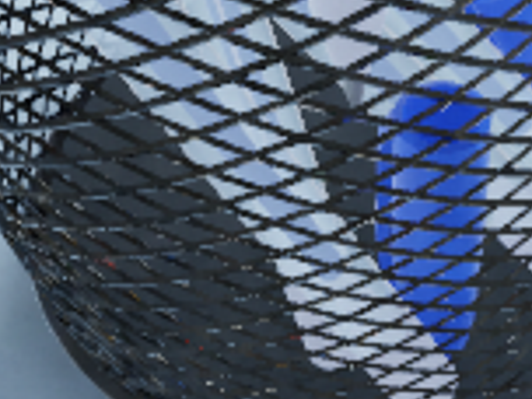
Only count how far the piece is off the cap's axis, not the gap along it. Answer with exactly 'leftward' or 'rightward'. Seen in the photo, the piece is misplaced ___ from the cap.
leftward
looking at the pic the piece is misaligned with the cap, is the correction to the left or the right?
to the right
